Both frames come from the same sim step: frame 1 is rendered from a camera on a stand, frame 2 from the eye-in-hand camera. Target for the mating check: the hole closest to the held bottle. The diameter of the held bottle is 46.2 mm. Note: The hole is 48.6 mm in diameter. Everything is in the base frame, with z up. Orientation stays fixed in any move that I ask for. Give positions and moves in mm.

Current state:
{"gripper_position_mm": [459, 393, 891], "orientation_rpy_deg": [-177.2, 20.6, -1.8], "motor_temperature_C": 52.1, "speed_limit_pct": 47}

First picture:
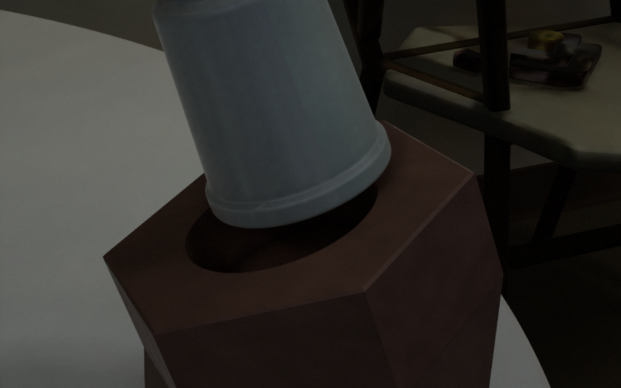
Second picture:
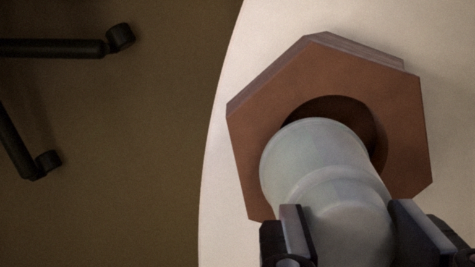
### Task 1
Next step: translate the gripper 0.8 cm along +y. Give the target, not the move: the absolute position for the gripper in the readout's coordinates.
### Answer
[459, 401, 891]
